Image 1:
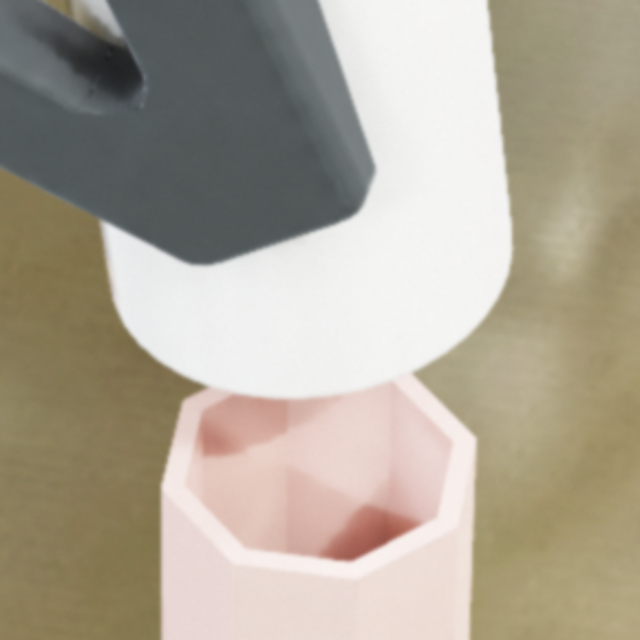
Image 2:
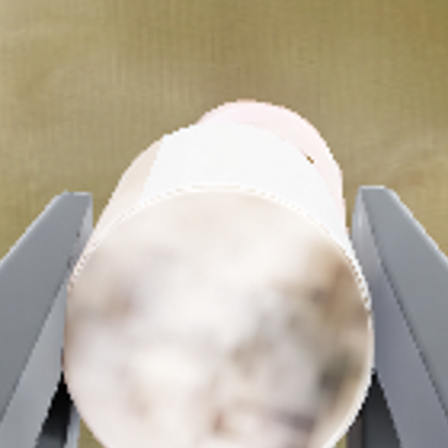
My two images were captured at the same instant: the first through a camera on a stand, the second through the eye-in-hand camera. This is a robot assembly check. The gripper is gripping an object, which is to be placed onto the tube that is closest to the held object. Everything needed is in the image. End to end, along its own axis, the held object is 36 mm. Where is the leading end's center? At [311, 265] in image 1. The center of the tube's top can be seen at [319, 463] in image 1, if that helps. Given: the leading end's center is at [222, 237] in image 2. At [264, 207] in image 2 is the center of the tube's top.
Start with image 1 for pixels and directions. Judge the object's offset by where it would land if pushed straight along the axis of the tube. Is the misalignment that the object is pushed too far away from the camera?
Yes

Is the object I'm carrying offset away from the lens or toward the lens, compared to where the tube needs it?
It's offset away from the lens.

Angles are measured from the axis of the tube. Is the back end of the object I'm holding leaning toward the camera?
No.

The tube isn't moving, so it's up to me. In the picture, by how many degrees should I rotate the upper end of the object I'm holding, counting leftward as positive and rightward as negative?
-6°

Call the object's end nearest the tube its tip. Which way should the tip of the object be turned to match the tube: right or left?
Left
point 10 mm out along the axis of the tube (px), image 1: [321, 355]
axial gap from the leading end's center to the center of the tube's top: 12.5 mm
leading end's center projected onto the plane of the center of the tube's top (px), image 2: [221, 224]
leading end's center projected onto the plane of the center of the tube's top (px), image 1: [309, 400]
